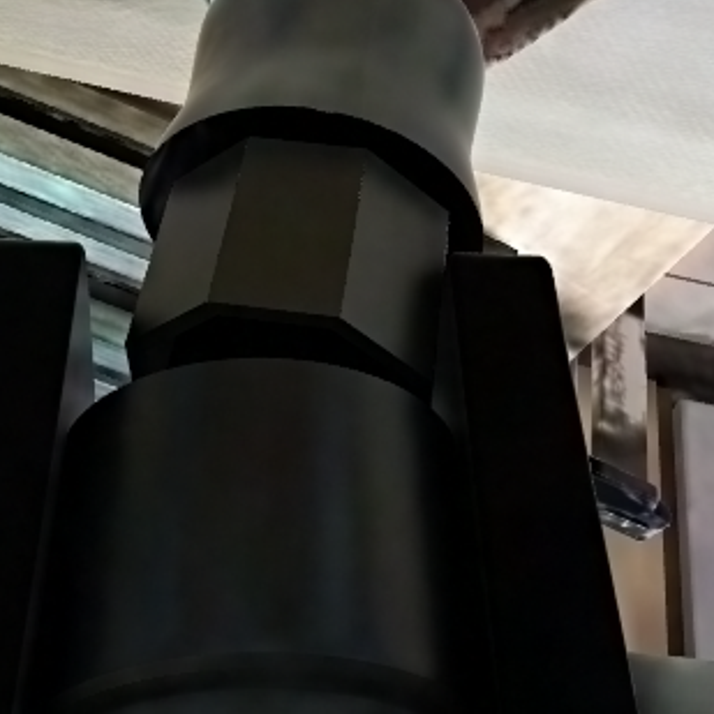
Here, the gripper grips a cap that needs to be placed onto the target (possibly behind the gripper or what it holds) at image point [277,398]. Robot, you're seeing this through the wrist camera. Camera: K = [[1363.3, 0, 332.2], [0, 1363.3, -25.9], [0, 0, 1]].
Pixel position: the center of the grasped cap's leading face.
[261, 469]
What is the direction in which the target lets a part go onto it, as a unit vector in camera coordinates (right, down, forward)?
[0.15, -0.66, 0.74]
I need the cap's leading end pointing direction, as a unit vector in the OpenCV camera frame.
[-0.02, -0.66, 0.75]
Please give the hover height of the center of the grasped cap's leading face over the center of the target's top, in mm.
4.1 mm
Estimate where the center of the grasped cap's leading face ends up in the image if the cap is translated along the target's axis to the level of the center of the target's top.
[272, 414]
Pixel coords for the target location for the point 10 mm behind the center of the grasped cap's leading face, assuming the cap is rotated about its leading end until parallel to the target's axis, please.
[231, 619]
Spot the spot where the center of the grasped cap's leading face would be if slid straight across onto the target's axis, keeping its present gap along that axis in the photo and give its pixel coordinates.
[266, 452]
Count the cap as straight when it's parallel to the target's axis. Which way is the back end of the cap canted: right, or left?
It's canted right.
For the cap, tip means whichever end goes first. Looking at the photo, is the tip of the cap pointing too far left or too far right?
It's pointing too far left.
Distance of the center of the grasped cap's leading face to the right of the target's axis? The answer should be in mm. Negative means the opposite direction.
-0.1
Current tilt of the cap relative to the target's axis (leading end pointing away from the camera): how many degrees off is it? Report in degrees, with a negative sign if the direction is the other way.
1
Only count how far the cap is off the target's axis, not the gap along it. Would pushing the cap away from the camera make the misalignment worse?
Yes
